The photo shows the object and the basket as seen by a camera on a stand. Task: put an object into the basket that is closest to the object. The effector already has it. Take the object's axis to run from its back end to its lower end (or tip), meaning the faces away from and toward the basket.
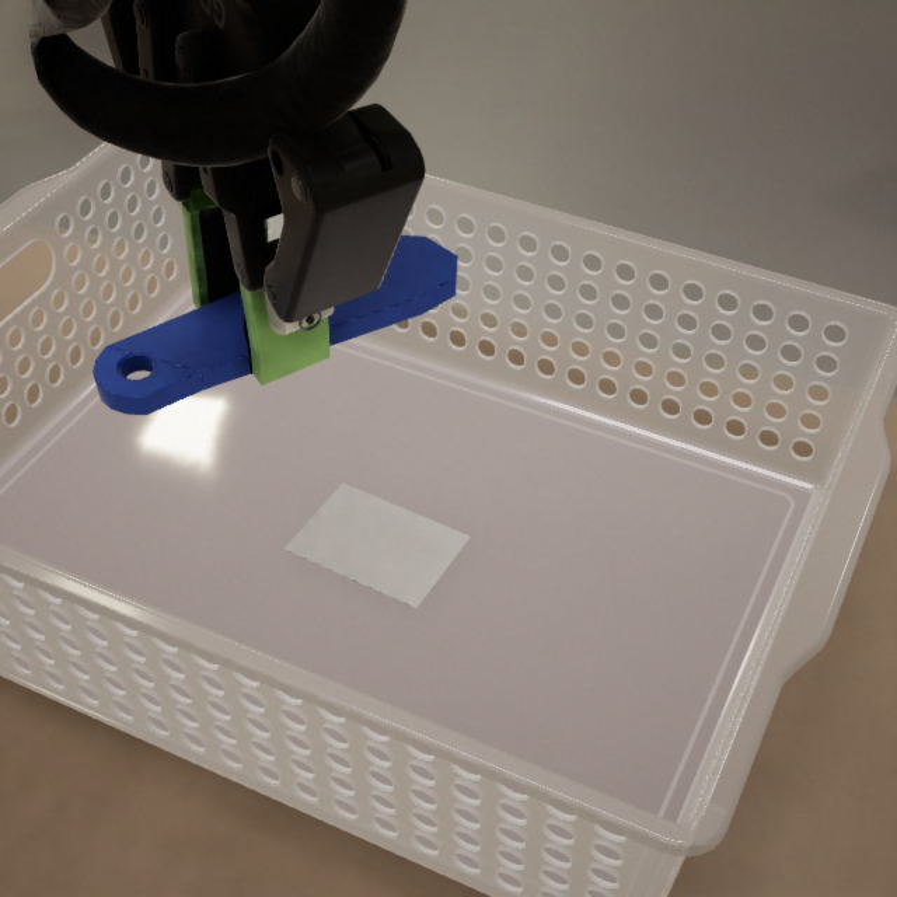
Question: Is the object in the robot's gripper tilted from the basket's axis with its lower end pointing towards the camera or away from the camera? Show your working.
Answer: If it were straight, the object would be seen about 52° from end-on
It's seen about 47° from end-on
Its back end leans 52 - 47 = 5° towards the camera, so its lower end points away from the camera
Final answer: away
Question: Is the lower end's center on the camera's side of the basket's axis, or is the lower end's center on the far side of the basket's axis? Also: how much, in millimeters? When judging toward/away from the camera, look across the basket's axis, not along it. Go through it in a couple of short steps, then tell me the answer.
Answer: Lower end at (285, 332), basket at (358, 373)
Gap along the axis ≈ 10.5 mm
Pushed straight in, it lands at (287, 360)
Its miss has a component of 16.8 px away from the camera
Scale that way ≈ 2.16 px/mm
Offset = 16.8 / 2.16 = 7.8 mm
Final answer: 7.8 mm to the far side
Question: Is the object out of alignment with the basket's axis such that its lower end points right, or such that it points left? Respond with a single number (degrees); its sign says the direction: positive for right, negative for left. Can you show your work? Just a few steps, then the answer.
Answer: Lower end at (285, 332)
10 mm back along its center line: (282, 306)
If it were straight, that would be at (283, 305)
The difference has a component of 0.5 px left
At about 3.51 px/mm, that's 0.5 / 3.51 = 0.1 mm
Its back end leans asin(0.1 / 10) = 1° that way, so its lower end points right
Final answer: 1
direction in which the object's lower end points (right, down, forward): [-0.01, 0.67, 0.74]
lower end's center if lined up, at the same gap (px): (357, 345)
